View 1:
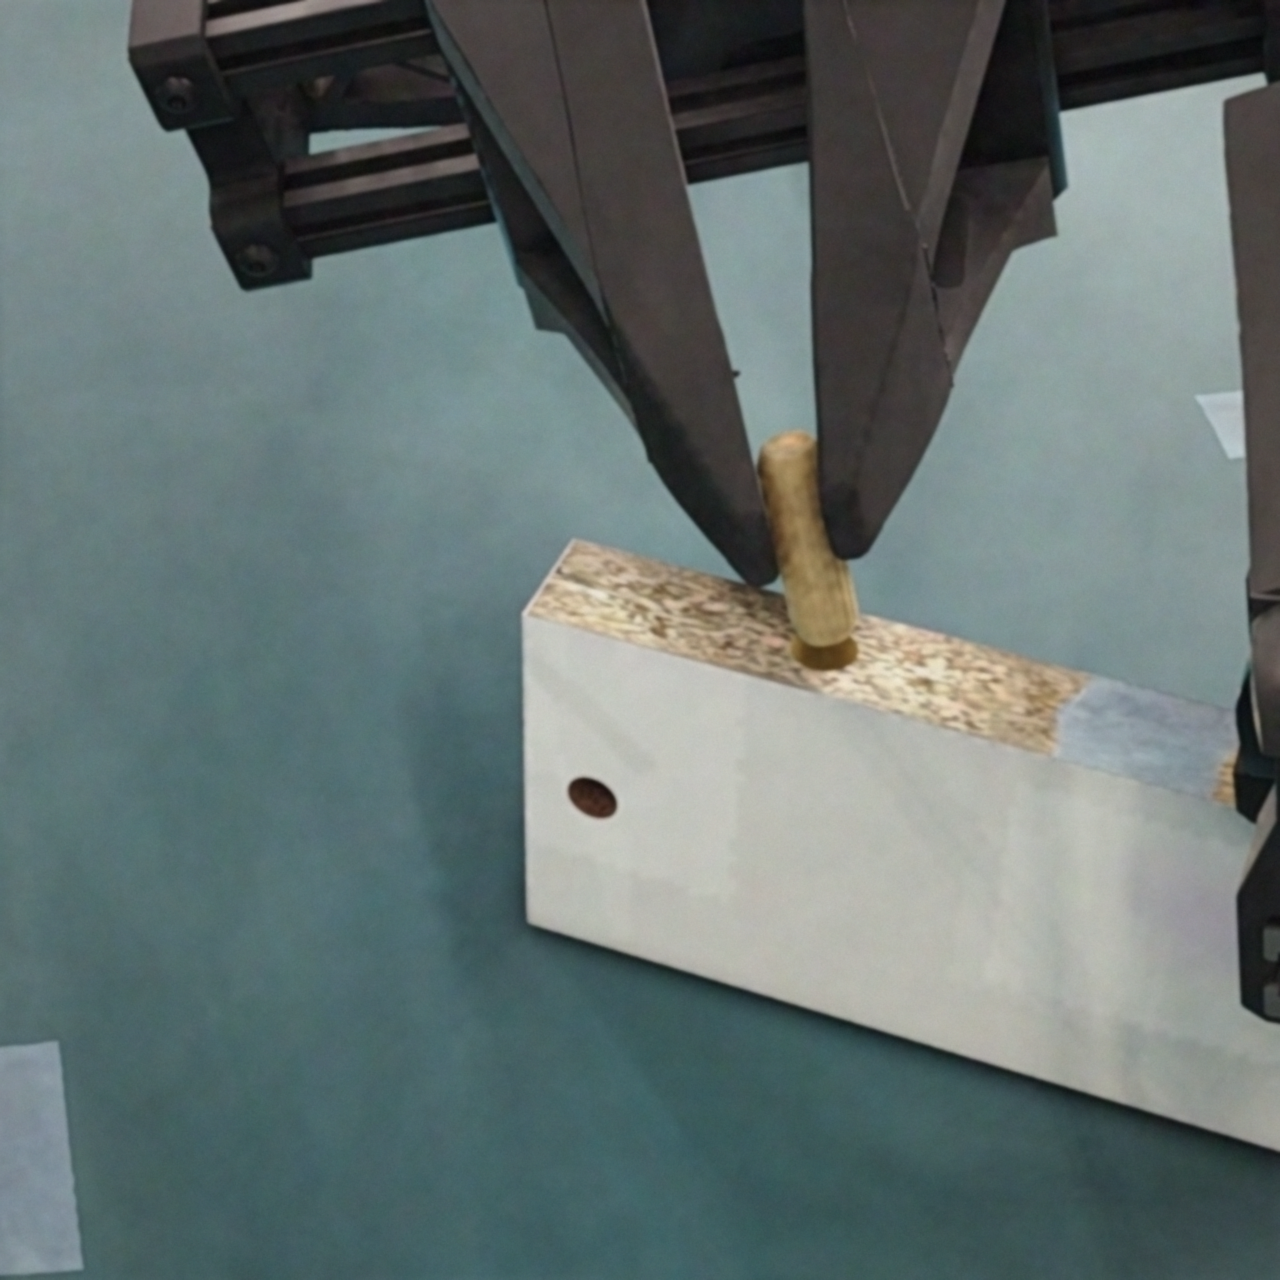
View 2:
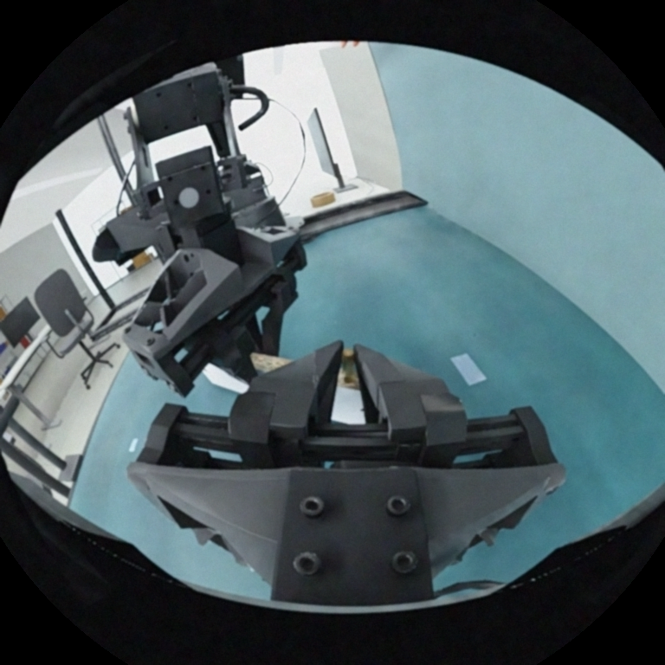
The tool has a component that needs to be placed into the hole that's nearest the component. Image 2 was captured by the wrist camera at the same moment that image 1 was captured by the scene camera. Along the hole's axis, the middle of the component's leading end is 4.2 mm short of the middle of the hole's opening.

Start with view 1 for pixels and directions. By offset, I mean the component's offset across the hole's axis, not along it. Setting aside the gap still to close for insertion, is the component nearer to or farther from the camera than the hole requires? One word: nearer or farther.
nearer
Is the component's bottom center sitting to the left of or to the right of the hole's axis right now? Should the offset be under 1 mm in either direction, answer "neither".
neither
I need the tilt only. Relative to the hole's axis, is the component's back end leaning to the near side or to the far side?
far side
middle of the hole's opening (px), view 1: (824, 649)
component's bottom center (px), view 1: (828, 632)
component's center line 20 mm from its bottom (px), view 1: (794, 481)
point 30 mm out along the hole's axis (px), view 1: (843, 443)
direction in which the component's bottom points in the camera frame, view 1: [0.22, 0.84, 0.50]
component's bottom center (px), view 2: (347, 373)
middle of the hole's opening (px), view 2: (349, 379)
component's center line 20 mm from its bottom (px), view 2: (348, 356)
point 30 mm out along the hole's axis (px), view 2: (337, 347)
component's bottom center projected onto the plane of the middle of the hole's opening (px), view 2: (349, 377)
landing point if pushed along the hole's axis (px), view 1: (825, 659)
